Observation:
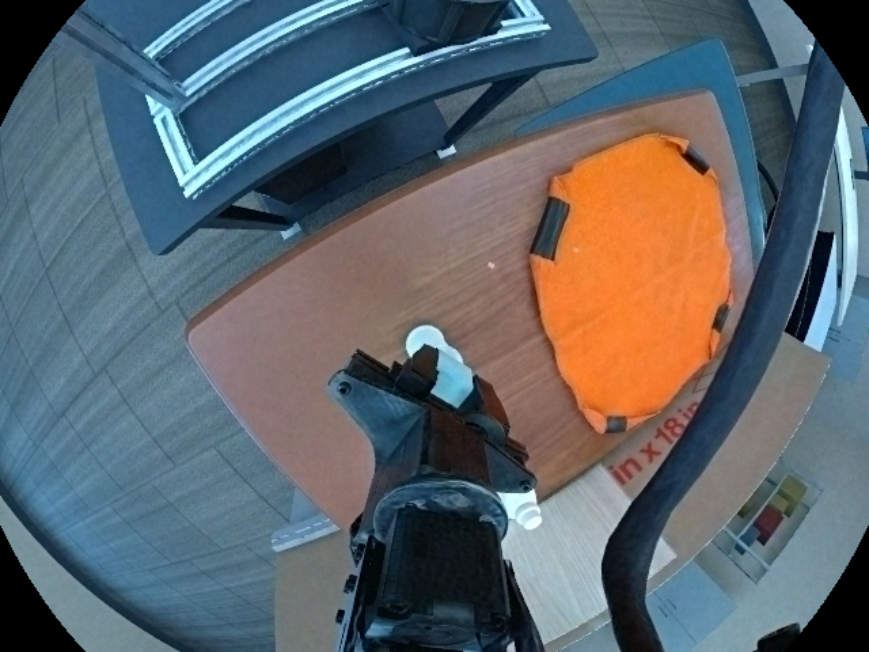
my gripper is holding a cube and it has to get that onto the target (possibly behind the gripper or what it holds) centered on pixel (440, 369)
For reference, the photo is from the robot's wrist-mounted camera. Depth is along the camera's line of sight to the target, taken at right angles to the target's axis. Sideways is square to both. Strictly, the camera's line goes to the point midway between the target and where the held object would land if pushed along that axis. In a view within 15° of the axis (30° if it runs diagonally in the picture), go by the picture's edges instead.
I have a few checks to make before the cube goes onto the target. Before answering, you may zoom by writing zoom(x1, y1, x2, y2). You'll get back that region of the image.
zoom(360, 280, 500, 420)
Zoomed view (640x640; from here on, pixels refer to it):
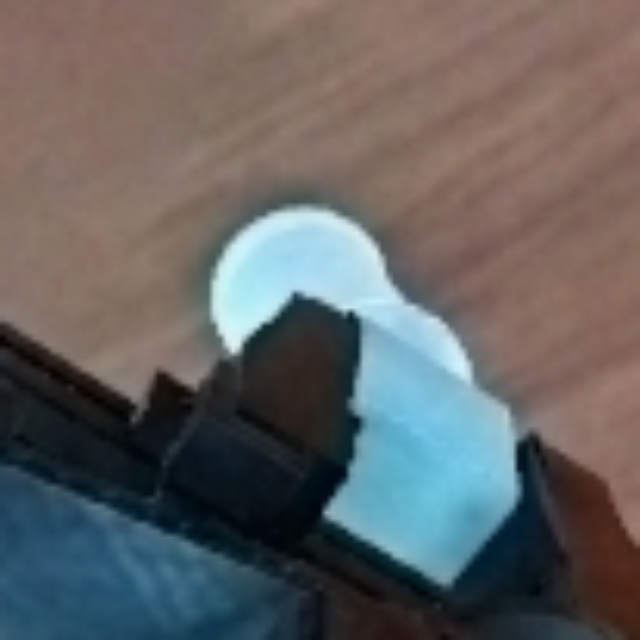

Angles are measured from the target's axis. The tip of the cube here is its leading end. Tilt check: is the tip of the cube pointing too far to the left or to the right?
right

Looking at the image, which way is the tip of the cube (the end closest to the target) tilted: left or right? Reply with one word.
right

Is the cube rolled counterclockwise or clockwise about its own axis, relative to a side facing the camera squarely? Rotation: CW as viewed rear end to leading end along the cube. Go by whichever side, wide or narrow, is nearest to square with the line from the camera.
Clockwise

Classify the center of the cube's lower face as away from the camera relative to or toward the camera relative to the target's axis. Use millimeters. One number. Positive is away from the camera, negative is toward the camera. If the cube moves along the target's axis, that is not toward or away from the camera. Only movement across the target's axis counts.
0.2

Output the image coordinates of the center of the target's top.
(369, 408)

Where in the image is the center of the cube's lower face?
(381, 429)

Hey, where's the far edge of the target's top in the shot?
(419, 491)

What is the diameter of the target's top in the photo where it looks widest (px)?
222

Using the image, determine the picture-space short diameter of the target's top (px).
198

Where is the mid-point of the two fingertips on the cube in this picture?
(382, 440)

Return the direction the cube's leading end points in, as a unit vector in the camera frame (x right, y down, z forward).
[0.06, -0.31, 0.95]

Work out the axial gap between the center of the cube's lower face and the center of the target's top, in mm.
6.4

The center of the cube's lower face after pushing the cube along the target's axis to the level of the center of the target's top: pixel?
(369, 409)
